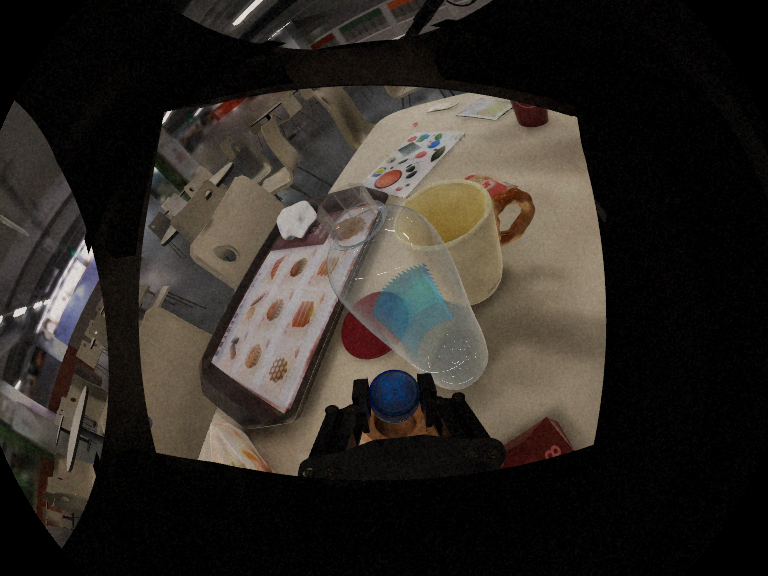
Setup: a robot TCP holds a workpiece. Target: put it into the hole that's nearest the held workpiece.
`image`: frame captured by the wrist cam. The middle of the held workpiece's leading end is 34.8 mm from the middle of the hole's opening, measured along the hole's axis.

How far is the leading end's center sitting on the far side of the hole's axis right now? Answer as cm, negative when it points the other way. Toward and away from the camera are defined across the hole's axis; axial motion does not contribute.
-0.2
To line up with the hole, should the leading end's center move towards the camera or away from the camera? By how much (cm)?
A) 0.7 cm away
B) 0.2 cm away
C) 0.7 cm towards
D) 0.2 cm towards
B
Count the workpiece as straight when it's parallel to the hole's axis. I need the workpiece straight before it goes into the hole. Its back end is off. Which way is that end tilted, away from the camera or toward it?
Toward the camera.
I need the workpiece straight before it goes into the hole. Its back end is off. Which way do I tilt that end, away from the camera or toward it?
Away from the camera.
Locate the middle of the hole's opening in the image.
[395, 418]
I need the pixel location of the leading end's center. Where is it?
[394, 400]
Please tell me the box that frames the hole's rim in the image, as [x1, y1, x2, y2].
[373, 400, 417, 438]
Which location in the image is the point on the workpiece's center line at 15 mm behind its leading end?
[394, 392]
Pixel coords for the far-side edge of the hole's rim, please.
[394, 400]
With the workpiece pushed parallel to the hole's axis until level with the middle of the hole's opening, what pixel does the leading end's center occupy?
[395, 421]
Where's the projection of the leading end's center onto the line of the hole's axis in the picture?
[394, 397]
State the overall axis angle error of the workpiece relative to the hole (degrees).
7°
